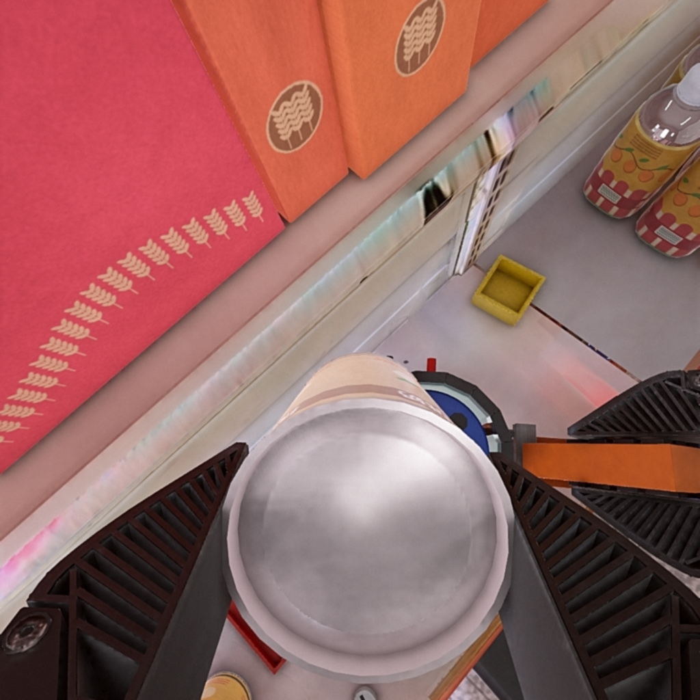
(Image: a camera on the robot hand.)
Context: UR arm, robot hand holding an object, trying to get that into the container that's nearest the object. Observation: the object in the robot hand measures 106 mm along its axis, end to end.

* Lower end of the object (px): [362, 417]
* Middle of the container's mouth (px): [428, 451]
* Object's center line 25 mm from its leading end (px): [363, 432]
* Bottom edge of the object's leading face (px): [362, 481]
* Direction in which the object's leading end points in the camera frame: [0.02, -0.09, 1.00]
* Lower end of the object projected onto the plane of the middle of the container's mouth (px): [364, 419]
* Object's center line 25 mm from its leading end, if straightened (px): [356, 411]

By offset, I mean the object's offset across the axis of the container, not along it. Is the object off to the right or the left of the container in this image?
The left

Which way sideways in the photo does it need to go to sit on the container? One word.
right

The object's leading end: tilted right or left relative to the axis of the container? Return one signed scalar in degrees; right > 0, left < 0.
-5

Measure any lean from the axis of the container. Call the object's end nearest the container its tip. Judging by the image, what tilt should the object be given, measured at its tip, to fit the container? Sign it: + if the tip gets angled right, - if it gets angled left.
5°

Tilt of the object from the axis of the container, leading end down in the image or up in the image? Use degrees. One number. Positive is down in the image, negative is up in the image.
-20

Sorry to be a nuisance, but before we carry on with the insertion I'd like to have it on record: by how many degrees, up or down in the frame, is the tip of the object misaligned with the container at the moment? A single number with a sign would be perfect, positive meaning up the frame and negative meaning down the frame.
+20°

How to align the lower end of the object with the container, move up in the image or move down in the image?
Down

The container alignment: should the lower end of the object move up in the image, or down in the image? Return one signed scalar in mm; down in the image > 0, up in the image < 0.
+15.2
